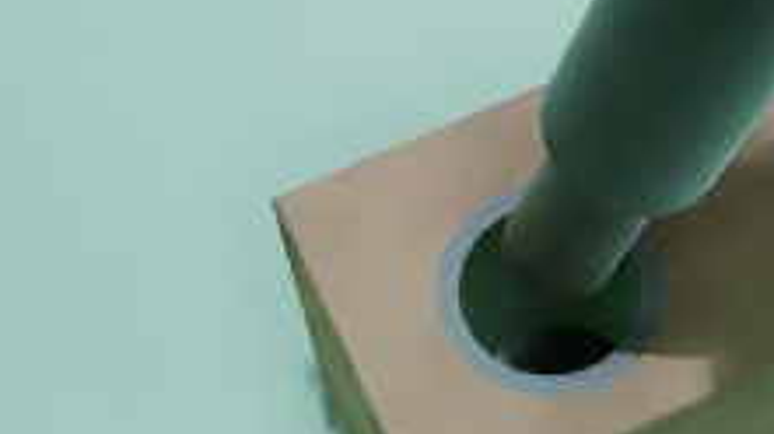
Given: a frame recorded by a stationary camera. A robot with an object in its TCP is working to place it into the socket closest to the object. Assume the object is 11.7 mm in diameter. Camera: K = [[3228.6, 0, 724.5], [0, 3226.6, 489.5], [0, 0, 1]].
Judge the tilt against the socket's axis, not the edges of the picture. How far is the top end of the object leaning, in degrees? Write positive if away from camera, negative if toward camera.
-4°
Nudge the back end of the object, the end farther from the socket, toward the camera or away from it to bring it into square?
Away from it
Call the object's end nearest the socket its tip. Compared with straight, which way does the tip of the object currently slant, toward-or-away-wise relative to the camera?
Away from the camera
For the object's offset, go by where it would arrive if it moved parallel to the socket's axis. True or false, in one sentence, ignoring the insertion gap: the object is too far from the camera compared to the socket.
True, it is too far from the camera.
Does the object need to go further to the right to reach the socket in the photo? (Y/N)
N
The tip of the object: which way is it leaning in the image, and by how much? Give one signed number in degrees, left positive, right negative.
13°
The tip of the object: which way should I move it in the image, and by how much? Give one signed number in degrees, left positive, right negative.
-13°
